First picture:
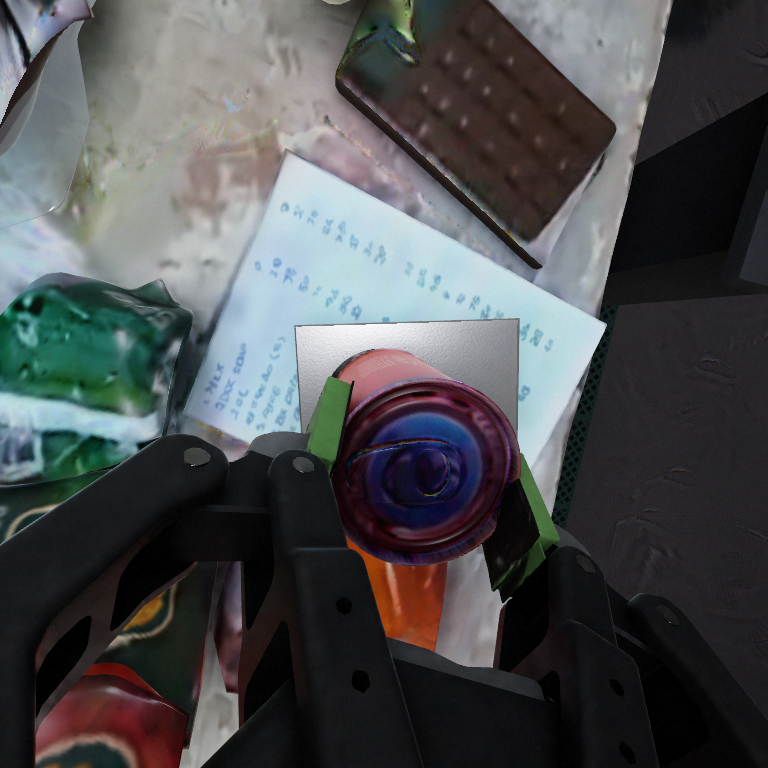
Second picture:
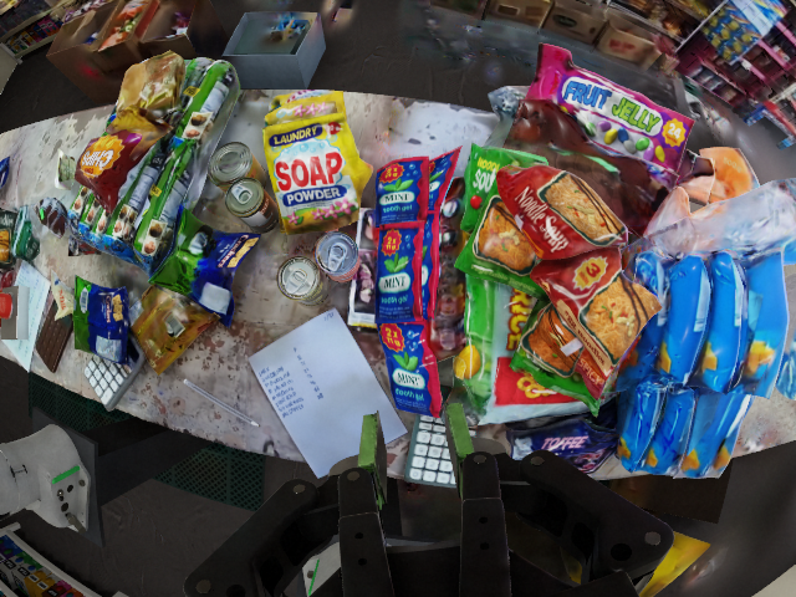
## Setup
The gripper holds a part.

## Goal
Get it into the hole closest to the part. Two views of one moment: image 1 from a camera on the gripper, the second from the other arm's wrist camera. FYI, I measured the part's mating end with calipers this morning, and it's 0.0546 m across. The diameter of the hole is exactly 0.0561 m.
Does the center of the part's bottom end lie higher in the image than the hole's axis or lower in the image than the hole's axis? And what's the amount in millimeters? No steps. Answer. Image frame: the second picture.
Lower, 3 mm
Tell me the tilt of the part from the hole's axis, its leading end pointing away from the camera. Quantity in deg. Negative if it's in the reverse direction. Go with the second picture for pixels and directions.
-2
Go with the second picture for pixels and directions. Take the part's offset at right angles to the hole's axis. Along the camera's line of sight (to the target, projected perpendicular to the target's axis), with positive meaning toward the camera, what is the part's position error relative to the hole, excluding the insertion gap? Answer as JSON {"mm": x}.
{"mm": 2}
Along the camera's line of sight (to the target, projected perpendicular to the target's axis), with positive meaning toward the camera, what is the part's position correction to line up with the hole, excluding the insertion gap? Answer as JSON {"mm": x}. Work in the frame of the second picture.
{"mm": -2}
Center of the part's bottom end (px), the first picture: [387, 404]
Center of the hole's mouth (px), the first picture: [380, 405]
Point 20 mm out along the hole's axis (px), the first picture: [384, 413]
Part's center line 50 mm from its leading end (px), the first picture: [404, 435]
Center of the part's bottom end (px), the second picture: [7, 306]
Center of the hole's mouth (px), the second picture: [9, 305]
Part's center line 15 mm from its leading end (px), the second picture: [2, 305]
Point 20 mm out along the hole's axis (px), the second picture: [2, 304]
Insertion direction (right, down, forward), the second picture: [-0.04, 0.11, 0.99]
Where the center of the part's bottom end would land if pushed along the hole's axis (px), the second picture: [9, 306]
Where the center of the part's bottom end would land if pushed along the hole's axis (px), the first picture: [385, 402]
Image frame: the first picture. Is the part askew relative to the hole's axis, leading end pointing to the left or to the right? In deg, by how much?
Left, 1 deg
